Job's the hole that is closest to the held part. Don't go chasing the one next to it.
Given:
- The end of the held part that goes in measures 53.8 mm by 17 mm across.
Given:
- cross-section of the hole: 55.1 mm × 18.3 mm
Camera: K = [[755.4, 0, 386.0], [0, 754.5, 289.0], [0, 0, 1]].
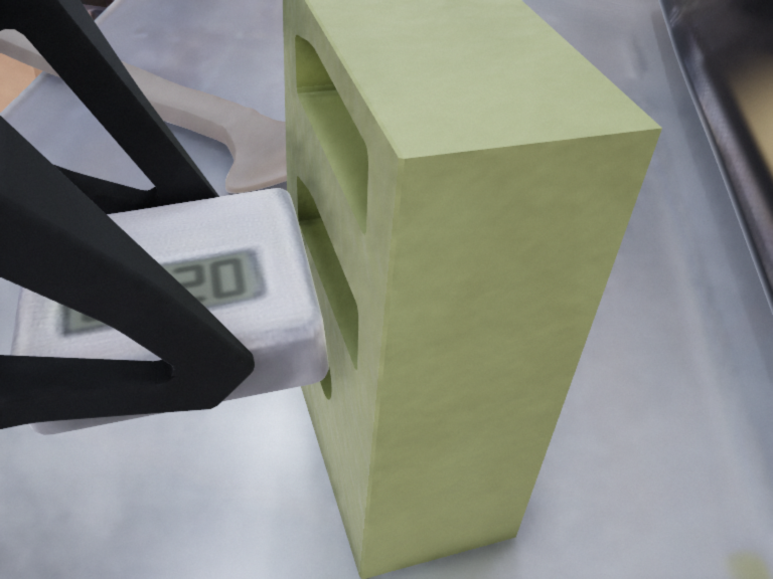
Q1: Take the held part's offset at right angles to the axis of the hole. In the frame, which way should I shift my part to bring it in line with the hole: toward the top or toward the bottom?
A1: top
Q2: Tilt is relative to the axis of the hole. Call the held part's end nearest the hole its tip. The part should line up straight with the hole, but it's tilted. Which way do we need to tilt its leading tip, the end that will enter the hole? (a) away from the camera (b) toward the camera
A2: a
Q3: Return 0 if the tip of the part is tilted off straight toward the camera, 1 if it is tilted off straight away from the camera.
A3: 0
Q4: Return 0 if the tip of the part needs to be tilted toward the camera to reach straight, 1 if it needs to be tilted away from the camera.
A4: 1
